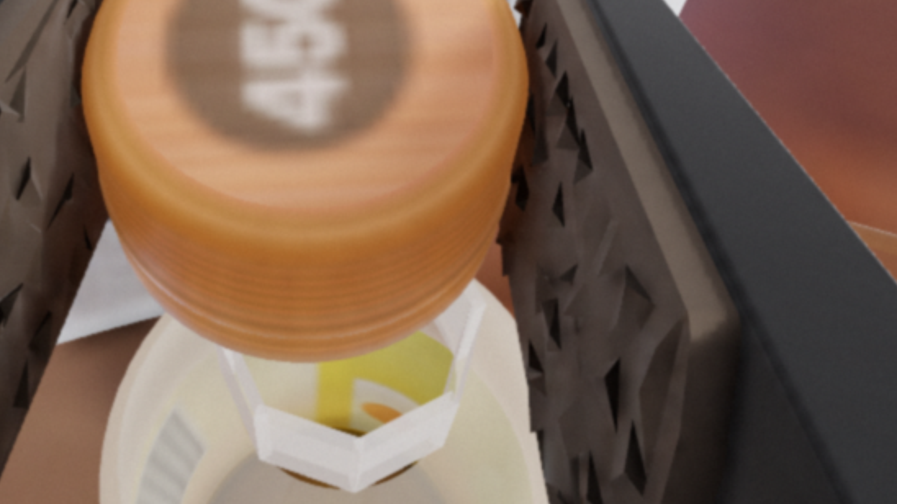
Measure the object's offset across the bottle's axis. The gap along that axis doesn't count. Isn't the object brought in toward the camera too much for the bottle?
No
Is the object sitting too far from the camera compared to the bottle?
Yes
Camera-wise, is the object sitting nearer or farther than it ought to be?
farther
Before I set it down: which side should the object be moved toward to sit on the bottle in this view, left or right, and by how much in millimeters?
Right, 4 millimeters
